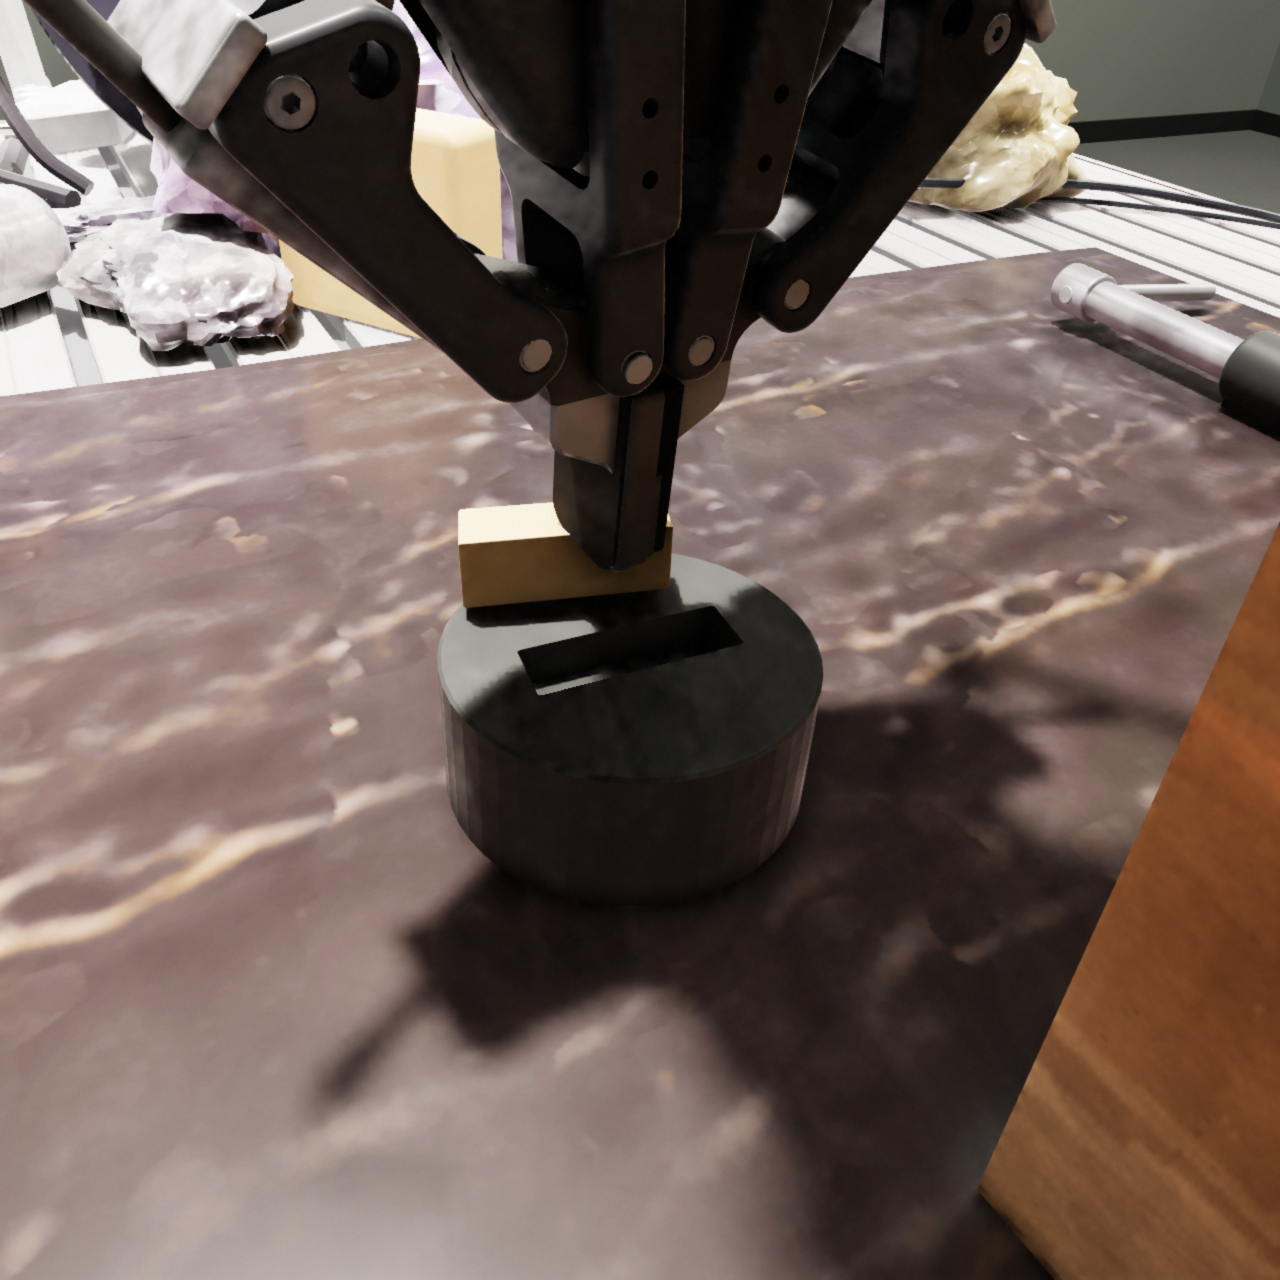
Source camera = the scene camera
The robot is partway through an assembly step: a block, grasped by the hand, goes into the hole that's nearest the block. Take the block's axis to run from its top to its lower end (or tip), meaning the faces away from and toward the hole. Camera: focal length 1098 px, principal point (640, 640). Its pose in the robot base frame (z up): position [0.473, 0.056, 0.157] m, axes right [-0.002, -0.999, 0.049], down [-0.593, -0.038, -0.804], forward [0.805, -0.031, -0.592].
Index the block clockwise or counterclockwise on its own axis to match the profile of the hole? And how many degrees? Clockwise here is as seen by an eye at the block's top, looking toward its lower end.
counterclockwise, 14°

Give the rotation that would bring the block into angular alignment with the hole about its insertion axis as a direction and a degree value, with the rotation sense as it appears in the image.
anticlockwise 14 deg

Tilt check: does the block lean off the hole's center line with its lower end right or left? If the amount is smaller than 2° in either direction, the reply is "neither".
neither

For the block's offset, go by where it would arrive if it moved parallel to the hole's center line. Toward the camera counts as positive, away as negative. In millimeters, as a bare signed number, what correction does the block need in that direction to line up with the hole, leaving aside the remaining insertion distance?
17.6

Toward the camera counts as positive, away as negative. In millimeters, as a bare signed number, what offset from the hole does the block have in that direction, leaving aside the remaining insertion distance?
-17.6

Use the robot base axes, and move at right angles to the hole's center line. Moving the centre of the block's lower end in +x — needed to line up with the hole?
no
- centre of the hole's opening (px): (631, 647)

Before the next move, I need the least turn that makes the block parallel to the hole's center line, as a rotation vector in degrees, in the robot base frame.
[1, 1, 0]

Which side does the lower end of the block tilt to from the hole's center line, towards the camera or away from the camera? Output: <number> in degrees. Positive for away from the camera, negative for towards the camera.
1
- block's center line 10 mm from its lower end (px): (564, 538)

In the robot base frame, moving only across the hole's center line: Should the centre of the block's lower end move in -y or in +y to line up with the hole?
-y
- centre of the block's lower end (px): (565, 581)
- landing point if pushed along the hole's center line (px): (565, 593)
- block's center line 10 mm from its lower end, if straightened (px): (565, 538)
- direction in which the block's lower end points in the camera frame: [-0.03, 0.80, 0.60]

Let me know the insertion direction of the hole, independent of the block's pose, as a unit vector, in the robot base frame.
[0.00, 0.00, -1.00]
